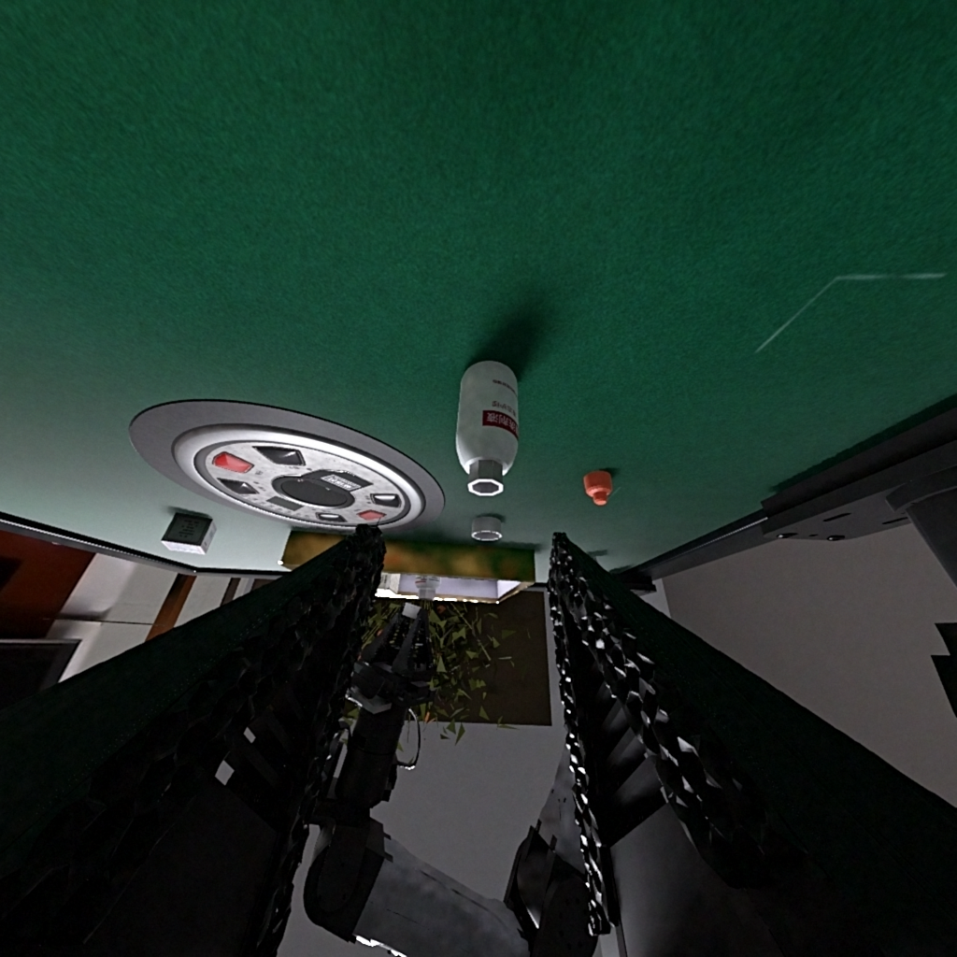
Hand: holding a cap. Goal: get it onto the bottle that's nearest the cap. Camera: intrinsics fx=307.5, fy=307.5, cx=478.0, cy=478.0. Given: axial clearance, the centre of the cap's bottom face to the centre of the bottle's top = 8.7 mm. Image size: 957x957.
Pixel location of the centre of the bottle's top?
(426, 599)

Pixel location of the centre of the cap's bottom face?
(416, 606)

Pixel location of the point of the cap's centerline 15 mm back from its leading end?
(412, 617)

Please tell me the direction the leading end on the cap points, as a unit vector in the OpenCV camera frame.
[0.29, -0.86, 0.43]

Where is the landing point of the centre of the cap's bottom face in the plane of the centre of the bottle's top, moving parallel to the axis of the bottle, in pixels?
(417, 599)

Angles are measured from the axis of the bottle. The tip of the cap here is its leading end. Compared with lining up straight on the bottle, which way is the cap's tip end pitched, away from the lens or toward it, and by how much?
Toward the lens, 4°

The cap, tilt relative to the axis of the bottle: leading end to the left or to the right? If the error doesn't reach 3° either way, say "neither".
right

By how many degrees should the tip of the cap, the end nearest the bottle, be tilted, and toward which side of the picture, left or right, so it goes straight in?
14° to the left
